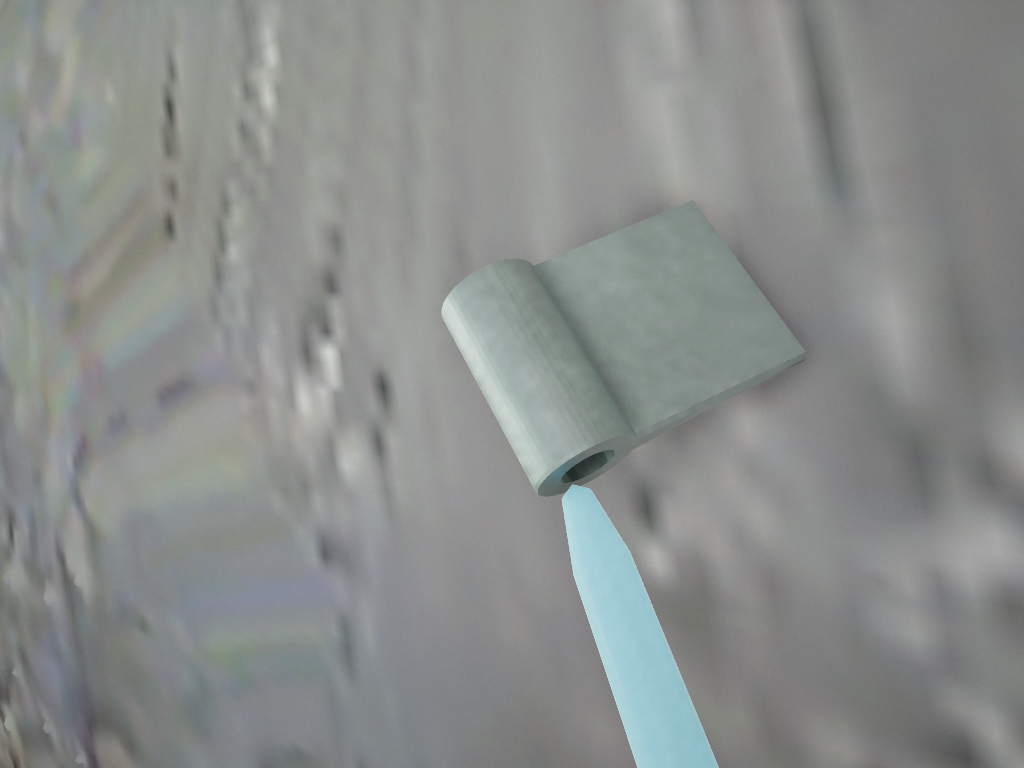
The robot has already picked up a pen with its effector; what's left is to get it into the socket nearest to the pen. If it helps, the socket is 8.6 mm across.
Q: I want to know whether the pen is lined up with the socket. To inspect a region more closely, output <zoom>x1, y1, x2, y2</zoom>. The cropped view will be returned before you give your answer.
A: <zoom>420, 370, 740, 690</zoom>
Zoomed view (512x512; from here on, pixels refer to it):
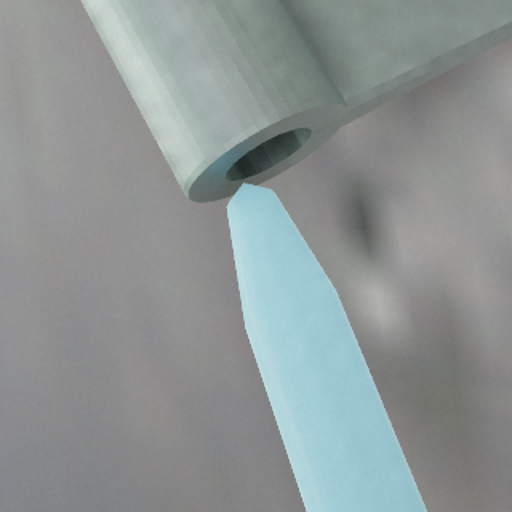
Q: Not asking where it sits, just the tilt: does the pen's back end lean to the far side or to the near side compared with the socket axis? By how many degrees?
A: 17° to the near side
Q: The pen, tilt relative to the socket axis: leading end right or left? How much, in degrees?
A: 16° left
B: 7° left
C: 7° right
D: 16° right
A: C
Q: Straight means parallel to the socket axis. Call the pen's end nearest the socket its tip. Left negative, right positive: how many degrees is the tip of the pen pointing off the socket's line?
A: 7°
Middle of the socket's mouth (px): (268, 154)
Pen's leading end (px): (243, 182)
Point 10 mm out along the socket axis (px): (325, 252)
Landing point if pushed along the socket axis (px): (237, 171)
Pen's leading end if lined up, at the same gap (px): (275, 165)
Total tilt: 19°
